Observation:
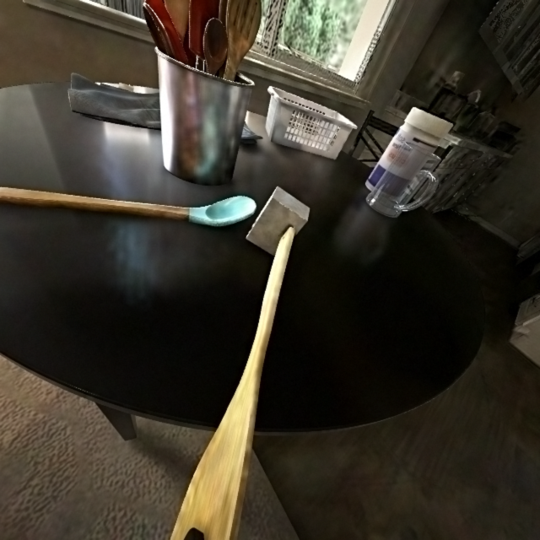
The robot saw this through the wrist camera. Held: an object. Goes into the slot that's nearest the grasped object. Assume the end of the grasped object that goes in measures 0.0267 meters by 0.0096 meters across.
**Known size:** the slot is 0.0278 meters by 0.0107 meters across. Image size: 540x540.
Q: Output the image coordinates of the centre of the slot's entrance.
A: [286, 232]

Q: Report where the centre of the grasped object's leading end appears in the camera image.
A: [287, 234]

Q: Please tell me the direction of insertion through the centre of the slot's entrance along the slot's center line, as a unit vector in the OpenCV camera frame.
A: [0.21, -0.65, 0.73]

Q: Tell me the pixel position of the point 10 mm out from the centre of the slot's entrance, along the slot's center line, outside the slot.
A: [284, 236]

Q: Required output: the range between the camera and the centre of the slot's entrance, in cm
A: 30.7 cm

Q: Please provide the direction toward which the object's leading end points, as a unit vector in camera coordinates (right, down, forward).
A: [0.20, -0.65, 0.73]

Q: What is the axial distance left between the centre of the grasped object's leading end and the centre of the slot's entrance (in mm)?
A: 1.6 mm

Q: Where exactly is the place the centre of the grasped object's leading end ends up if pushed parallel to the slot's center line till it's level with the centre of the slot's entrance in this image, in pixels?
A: [288, 233]

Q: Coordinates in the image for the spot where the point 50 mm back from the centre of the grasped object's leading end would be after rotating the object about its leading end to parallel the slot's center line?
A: [281, 257]

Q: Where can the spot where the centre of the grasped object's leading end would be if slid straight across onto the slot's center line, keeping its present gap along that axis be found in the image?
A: [286, 232]

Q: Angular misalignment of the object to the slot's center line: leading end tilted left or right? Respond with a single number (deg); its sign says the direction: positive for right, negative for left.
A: -1
